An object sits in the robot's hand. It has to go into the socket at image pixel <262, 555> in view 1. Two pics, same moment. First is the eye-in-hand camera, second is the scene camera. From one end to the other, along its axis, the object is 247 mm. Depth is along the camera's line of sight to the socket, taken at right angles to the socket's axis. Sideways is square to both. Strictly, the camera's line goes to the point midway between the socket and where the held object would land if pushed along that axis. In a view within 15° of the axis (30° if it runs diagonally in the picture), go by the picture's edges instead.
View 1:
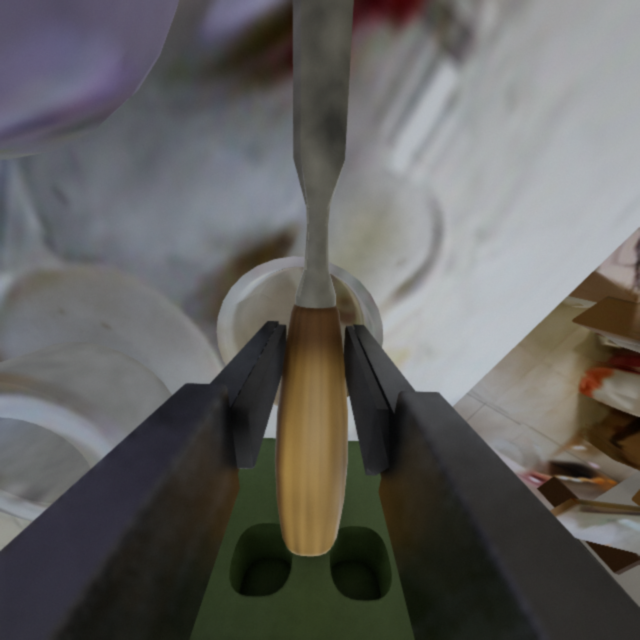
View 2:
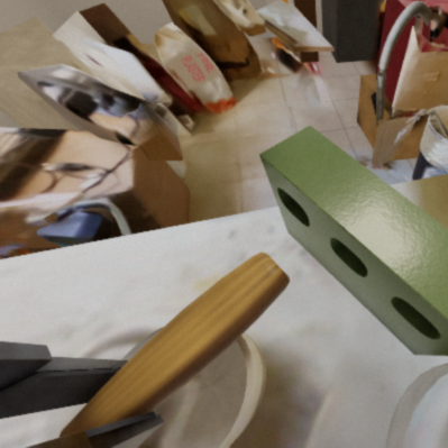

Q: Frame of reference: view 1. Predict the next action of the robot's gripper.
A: Swing the object's rear end 4° closer to the camera, pivoting on its leading end. Shift the object 23.0 mm left and 9.9 mm farther from the camera. Then slide it straight in.
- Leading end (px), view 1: (309, 529)
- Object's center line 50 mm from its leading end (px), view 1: (312, 439)
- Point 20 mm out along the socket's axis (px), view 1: (260, 532)
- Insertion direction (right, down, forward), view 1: [-0.03, 0.95, 0.32]
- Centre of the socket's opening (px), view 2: (348, 257)
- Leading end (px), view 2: (277, 265)
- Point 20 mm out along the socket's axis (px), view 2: (324, 280)
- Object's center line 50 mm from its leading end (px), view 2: (197, 336)
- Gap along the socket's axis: 32.7 mm
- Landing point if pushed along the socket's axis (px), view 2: (320, 229)
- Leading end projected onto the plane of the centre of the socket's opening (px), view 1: (309, 568)
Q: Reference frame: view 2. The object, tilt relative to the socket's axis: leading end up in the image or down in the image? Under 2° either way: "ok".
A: ok
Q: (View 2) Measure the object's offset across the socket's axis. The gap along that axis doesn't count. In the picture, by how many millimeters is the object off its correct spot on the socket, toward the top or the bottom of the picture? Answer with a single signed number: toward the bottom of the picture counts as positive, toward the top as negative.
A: -24.8 mm
